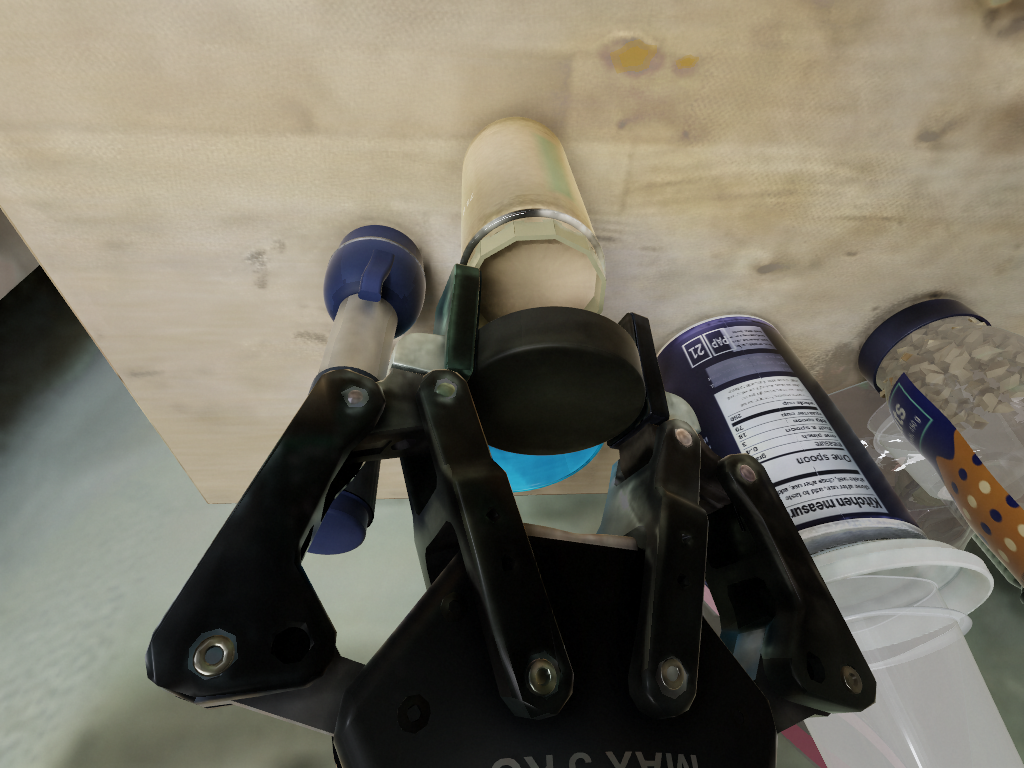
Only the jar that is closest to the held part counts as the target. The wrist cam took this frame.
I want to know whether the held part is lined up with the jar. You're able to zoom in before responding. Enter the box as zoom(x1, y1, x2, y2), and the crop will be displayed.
zoom(360, 170, 720, 530)
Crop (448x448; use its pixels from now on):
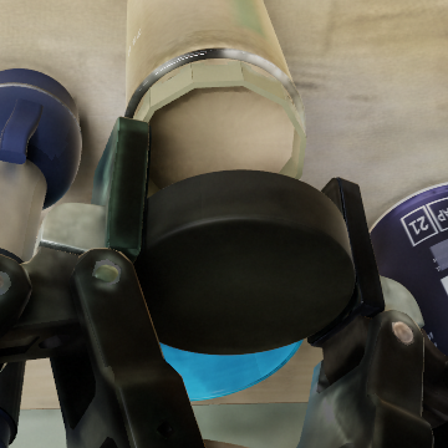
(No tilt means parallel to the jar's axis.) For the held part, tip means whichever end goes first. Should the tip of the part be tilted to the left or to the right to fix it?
The tip should be tilted to the left.
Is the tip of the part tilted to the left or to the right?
The tip is tilted to the right.
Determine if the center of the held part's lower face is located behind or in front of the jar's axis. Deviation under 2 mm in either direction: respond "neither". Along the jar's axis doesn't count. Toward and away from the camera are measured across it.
Behind
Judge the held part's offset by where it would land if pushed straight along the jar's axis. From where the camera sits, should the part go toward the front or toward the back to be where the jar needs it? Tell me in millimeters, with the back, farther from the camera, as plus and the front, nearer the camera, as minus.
-5.1 mm
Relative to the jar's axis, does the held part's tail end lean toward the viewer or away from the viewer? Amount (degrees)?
8° away
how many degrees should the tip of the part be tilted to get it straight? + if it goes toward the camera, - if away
-8°
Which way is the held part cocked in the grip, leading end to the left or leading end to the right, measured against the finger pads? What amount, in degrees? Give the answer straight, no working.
1° right
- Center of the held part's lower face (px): (232, 249)
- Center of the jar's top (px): (217, 160)
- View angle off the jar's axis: 35°
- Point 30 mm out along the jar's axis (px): (228, 241)
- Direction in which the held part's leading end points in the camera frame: [-0.01, -0.79, 0.62]
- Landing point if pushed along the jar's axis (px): (222, 176)
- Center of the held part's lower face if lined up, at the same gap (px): (227, 233)
